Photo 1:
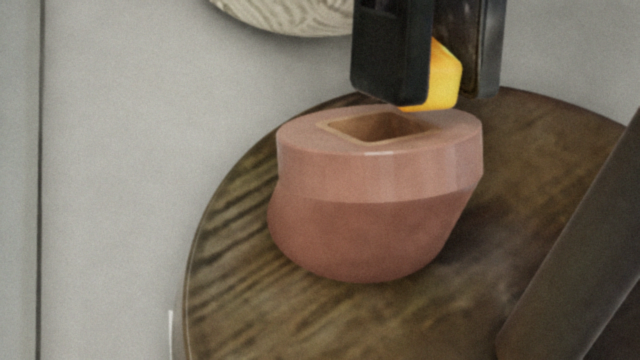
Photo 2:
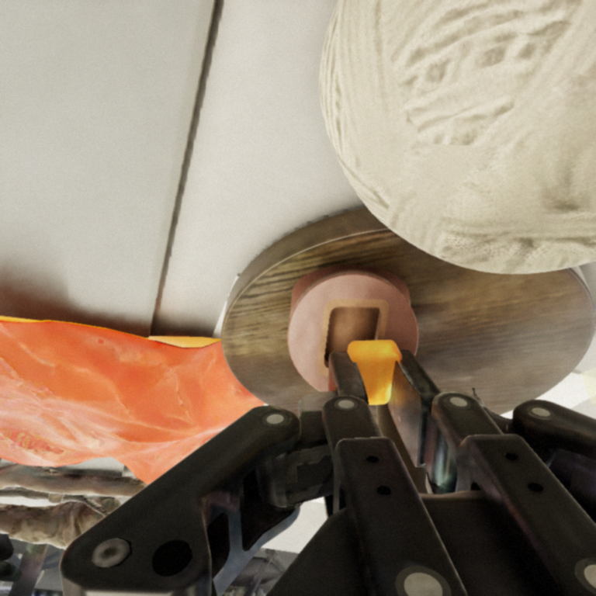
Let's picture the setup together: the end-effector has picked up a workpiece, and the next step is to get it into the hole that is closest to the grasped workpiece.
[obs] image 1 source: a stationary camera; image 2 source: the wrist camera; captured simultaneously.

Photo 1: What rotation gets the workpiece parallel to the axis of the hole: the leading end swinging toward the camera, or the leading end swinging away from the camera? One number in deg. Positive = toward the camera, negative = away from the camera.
12
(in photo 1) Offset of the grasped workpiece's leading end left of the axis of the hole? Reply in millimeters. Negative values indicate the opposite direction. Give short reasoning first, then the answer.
Leading end at (409, 93), hole at (378, 126)
Gap along the axis ≈ 8.0 mm
Pushed straight in, it lands at (410, 128)
Its miss has a component of 32.1 px right
Scale that way ≈ 4.34 px/mm
Offset = 32.1 / 4.34 = 7.4 mm
=> -7.4
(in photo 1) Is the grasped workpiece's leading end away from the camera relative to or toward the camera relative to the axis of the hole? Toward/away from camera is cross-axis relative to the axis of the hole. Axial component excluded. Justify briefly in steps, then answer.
Photo 1: leading end at (409, 93), hole at (378, 126)
Photo 2: leading end at (367, 362), hole at (352, 338)
Let g be the gap along the axis, d the offset away from photo 1's camera, and s the offset to the right in photo 1
s ≈ 7.4 mm
In photo 1 it looks 7.2 mm out along the axis: 0.97 g + 0.23 d = 7.2
In photo 2 it looks 9.2 mm out along the axis: 0.28 g - 0.67 d + 0.69 s = 9.2
Solving: g = 8.1 mm, d = -2.7 mm
=> toward
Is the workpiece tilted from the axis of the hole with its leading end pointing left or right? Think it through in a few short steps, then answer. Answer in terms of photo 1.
Leading end at (409, 93)
10 mm back along its center line: (418, 54)
If it were straight, that would be at (407, 50)
The difference has a component of 10.4 px right
At about 4.43 px/mm, that's 10.4 / 4.43 = 2.3 mm
Its rear end leans asin(2.3 / 10) = 13° that way, so its leading end points left
=> left
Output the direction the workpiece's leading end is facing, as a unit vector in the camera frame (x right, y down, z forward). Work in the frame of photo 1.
[-0.18, 0.87, 0.46]
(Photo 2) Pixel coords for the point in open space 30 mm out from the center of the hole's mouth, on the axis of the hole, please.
(358, 365)
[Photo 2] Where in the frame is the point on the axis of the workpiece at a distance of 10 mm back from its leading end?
(372, 380)
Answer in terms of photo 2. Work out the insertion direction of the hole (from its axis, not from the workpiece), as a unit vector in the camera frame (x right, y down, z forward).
[0.05, -0.19, 0.98]
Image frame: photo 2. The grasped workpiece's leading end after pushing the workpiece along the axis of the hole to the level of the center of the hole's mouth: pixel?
(365, 355)
